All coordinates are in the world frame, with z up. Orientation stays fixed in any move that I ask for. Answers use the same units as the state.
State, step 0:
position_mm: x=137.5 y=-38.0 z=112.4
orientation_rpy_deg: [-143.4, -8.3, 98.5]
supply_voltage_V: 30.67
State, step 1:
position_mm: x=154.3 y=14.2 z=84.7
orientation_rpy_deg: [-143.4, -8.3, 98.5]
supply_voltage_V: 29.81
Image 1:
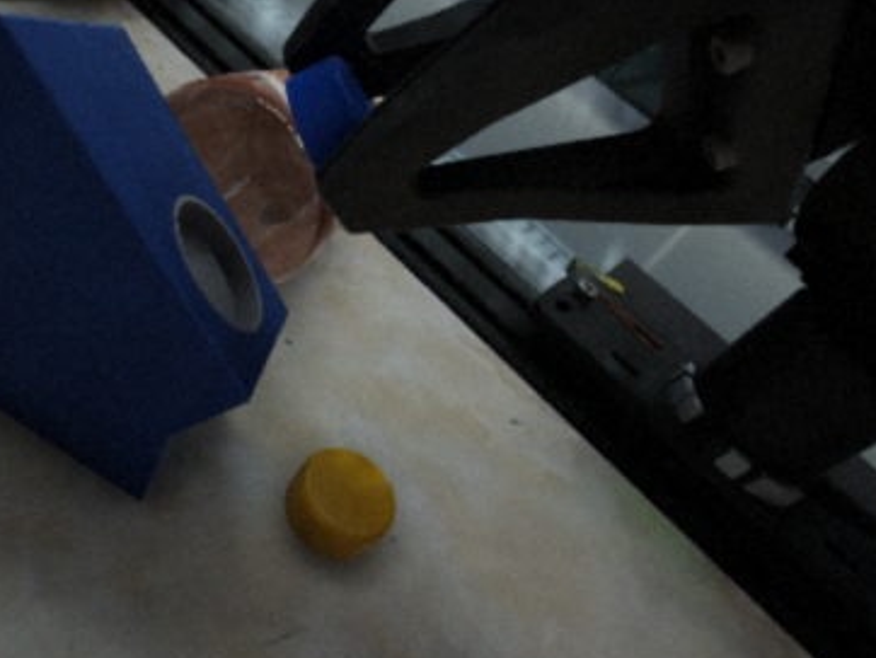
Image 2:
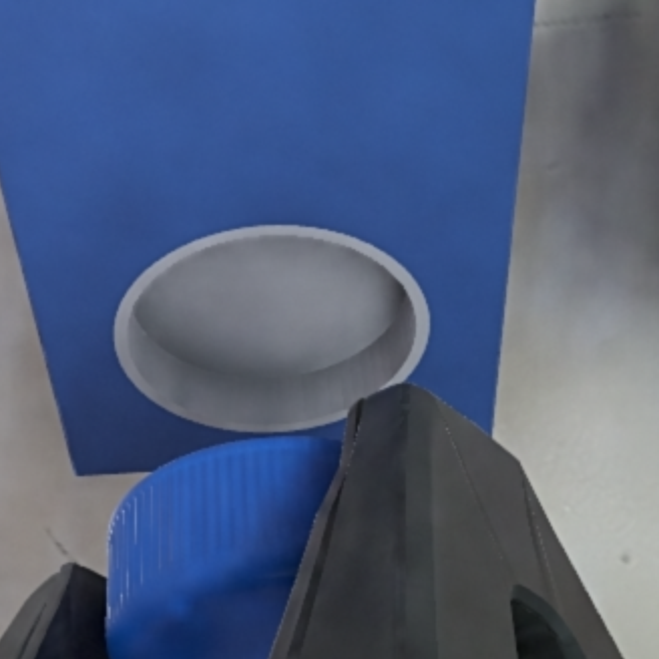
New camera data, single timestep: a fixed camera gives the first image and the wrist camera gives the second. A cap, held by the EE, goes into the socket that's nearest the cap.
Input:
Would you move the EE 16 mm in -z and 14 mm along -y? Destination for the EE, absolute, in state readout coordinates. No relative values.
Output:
x=154.3 y=0.2 z=68.7
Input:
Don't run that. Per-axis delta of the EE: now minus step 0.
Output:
x=16.8 y=52.2 z=-27.7
